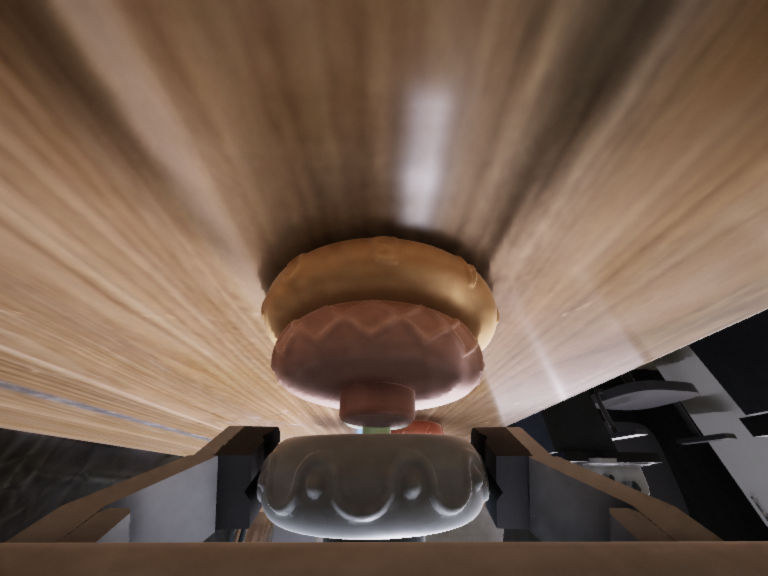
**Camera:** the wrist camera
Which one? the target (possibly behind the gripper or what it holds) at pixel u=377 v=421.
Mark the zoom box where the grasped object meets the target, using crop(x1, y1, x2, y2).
crop(240, 326, 490, 576)
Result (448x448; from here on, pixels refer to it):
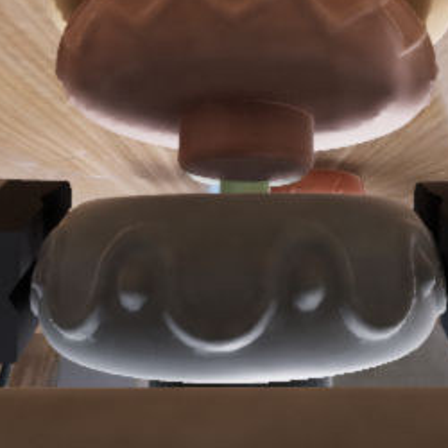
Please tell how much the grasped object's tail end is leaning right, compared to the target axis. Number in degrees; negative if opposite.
1.3
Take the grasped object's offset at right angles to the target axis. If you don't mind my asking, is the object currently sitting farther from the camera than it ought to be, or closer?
closer
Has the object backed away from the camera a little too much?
No
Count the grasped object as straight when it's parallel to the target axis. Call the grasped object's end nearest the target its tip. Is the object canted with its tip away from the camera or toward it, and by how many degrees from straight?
Tip toward the camera, 5.3°
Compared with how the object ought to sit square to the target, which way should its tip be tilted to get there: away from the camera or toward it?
Away from the camera
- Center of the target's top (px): (245, 171)
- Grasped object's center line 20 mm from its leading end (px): (240, 359)
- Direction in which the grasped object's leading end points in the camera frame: [-0.01, -0.83, 0.55]
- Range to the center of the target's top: 9.4 cm
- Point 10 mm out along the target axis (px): (243, 235)
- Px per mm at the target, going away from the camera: 1.1
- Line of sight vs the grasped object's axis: 87.9°
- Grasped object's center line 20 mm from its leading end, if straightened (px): (237, 362)
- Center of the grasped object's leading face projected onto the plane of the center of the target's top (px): (243, 165)
